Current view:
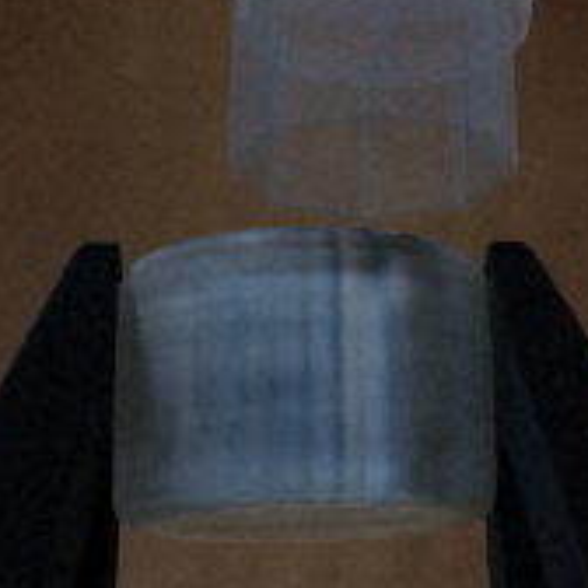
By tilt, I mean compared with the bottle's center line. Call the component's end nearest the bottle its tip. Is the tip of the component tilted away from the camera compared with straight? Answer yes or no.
no
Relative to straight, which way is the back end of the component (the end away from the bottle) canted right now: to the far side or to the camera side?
Far side
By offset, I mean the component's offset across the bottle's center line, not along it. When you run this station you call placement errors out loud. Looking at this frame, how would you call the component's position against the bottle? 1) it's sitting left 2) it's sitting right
1
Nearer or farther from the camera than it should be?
nearer
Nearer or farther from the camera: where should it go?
farther
